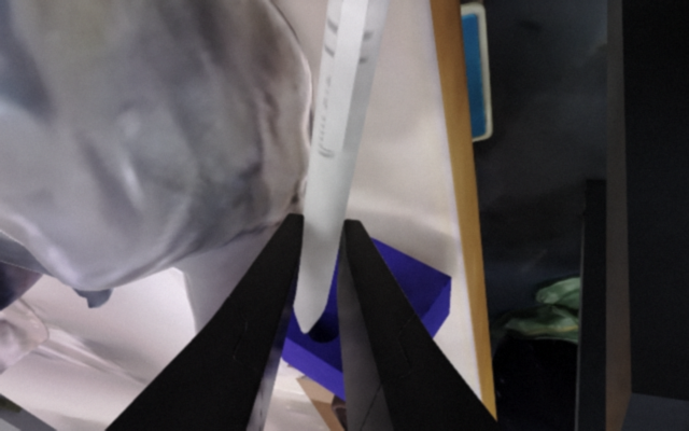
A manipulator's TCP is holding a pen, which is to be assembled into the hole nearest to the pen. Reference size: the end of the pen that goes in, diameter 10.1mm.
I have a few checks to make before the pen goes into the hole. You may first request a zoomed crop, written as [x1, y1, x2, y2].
[210, 260, 370, 420]
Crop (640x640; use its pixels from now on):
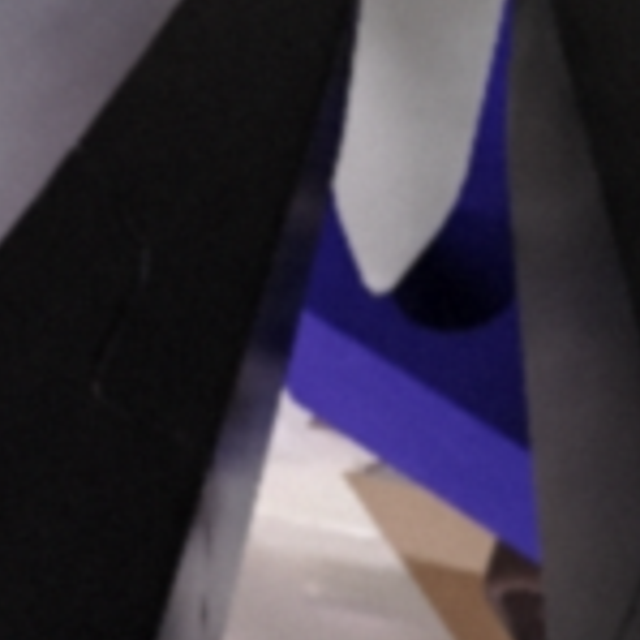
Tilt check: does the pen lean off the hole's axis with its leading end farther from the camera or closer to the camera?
Farther
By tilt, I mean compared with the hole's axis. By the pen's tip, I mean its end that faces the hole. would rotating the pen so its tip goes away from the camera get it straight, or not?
no
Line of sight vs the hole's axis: 30°
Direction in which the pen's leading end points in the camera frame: [-0.13, 0.62, 0.78]
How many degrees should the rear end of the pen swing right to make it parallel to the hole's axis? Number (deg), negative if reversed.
-13
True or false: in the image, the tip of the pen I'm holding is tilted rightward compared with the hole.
False
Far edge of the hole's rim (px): (437, 211)
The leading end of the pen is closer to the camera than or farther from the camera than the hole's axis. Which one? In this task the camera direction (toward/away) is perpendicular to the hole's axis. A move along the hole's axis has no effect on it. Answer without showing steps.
Closer
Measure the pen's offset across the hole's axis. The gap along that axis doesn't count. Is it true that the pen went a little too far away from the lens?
No
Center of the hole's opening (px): (455, 269)
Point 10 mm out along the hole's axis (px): (439, 210)
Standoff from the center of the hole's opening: 8.3 mm
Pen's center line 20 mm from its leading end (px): (396, 173)
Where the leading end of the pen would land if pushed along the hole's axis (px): (392, 341)
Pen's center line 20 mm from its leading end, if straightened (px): (334, 167)
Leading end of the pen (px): (377, 294)
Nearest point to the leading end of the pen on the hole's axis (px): (442, 220)
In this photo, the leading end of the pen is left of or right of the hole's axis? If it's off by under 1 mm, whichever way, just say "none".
Left
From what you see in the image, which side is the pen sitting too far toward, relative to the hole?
The left
